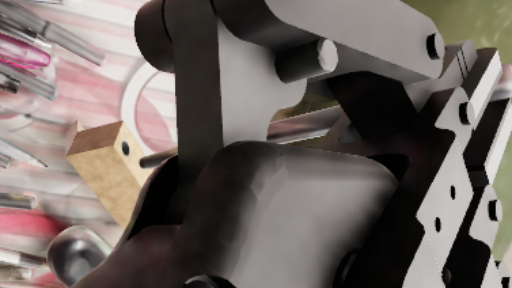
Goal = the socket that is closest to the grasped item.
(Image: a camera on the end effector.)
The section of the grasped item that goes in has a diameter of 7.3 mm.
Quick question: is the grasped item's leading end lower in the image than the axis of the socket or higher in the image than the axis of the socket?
lower
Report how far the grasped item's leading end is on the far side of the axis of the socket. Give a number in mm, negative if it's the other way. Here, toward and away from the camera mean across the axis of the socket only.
-5.4
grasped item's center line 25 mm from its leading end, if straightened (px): (185, 154)
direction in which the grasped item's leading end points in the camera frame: [-0.68, 0.12, 0.72]
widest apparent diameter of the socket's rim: 15 px
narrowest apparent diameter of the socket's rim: 7 px
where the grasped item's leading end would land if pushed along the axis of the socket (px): (124, 167)
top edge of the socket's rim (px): (124, 141)
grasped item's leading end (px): (142, 163)
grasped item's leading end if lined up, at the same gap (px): (143, 144)
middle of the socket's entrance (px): (125, 148)
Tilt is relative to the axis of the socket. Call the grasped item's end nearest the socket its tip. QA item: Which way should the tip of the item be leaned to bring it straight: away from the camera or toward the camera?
The tip should be leaned 20° toward the camera.
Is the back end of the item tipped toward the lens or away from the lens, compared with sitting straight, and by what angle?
Toward the lens, 20°
